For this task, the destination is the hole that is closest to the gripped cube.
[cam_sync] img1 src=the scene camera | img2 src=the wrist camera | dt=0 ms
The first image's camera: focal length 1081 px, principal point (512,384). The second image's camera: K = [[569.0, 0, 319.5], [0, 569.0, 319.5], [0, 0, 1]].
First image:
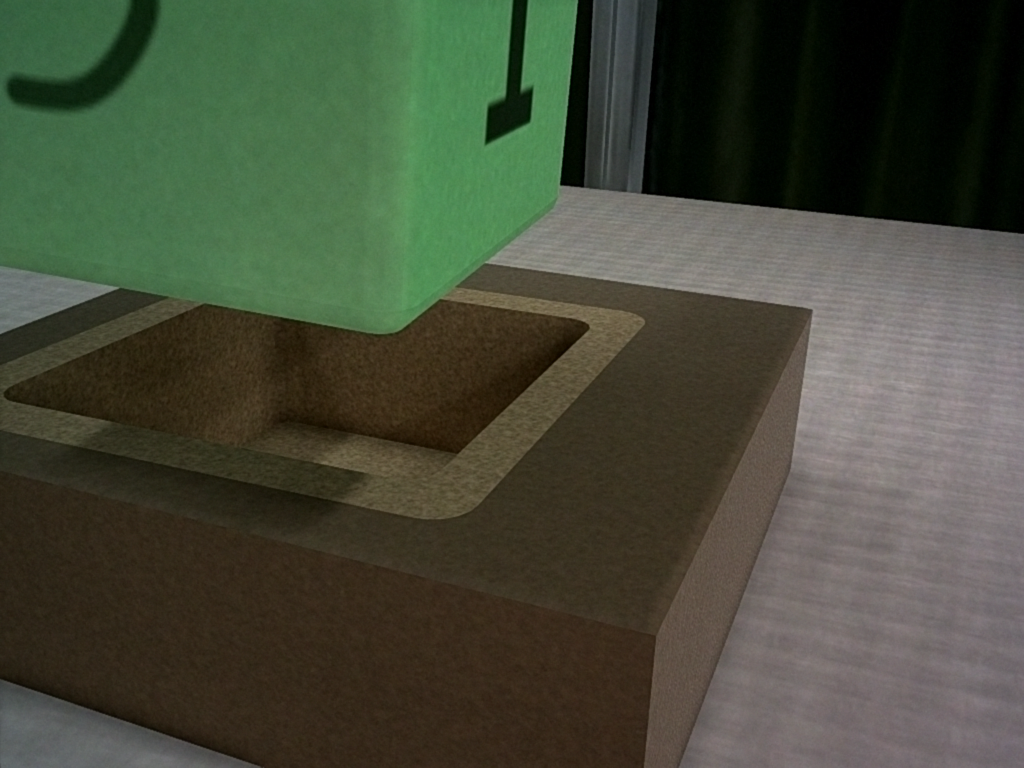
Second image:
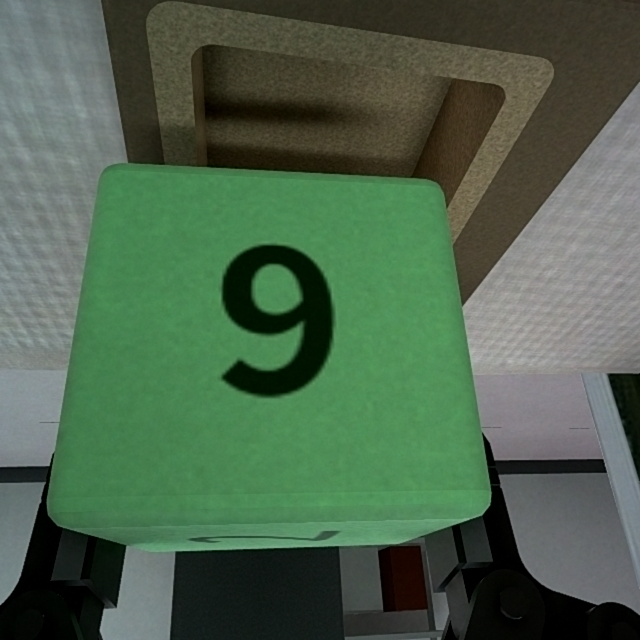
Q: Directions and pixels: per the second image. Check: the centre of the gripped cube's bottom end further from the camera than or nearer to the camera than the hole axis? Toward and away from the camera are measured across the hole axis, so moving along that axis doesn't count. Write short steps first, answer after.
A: The second image: leading end at (276,252), hole at (332,176)
The first image: leading end at (275,231), hole at (325,355)
Let g be the gap along the axis, d the offset away from the second image's camera, and s the offset to the right in the second image
s ≈ -16.7 mm
In the second image it looks 18.2 mm out along the axis: 0.74 g + 0.67 d + 0.04 s = 18.2
In the first image it looks 19.3 mm out along the axis: 0.94 g - 0.13 d + 0.33 s = 19.3
Solving: g = 26.3 mm, d = -0.9 mm
So: Nearer

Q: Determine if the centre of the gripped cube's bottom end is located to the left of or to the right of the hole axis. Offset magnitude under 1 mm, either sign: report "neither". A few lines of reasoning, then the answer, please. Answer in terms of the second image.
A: Leading end at (276,252), hole at (332,176)
Gap along the axis ≈ 26.4 mm
Pushed straight in, it lands at (274,176)
Its miss has a component of 58.1 px to the left
Scale that way ≈ 3.48 px/mm
Offset = 58.1 / 3.48 = 16.7 mm
So: Left

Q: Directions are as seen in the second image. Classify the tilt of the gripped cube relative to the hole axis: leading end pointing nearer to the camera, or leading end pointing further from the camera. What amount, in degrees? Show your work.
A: If it were straight, the gripped cube would be seen about 55° from end-on
It's seen about 58° from end-on
Its back end leans 58 - 55 = 3° further from the camera, so its leading end points nearer to the camera
So: 3° nearer

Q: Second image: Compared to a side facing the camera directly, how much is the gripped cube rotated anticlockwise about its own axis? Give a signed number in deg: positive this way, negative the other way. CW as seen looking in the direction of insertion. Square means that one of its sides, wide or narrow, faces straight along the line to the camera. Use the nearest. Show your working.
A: Across its leading end, its midline runs from (135,249) to (410,255)
Square to the camera, that would run from (136,251) to (411,253)
So it's rolled about 2° clockwise
So: -2

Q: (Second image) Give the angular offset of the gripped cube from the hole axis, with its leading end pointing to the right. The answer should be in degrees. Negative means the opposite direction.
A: +1

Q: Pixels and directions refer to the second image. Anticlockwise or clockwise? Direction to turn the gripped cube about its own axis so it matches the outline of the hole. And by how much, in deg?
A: 4° clockwise

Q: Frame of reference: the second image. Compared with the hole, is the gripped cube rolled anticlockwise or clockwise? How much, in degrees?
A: 4° anticlockwise
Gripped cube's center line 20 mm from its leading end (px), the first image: (274,99)
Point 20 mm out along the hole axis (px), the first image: (321,245)
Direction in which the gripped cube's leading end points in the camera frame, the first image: [-0.08, 0.91, 0.40]
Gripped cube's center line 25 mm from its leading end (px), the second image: (276,339)
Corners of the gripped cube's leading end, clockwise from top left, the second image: (102,157), (449,170), (384,311), (156,309)
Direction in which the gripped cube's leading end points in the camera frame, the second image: [-0.04, -0.91, 0.42]
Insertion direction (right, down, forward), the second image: [-0.05, -0.88, 0.47]
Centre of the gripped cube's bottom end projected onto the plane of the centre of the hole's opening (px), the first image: (284,389)

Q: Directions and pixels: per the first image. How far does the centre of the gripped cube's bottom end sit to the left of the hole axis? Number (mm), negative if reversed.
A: +7.2

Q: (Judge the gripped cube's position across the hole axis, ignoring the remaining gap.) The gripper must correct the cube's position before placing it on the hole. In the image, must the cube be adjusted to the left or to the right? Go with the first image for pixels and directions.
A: To the right

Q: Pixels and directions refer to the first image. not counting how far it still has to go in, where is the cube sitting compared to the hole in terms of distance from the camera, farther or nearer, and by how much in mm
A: nearer, 15.1 mm
